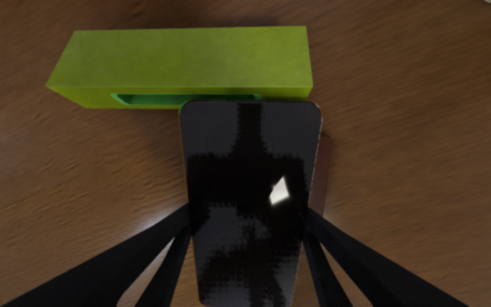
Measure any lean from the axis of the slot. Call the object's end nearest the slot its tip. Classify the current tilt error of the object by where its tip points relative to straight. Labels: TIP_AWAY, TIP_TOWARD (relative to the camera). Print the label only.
TIP_TOWARD
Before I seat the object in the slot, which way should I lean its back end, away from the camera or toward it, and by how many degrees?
Toward the camera, by 33 degrees.
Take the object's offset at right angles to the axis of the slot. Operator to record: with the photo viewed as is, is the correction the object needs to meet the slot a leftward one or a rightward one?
Leftward
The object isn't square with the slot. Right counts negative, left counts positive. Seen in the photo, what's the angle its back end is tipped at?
-9°
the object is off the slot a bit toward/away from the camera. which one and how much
toward, 12.0 mm
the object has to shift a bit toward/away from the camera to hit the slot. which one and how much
away, 12.0 mm
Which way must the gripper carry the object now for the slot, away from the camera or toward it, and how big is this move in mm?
Away from the camera, 12.0 mm.
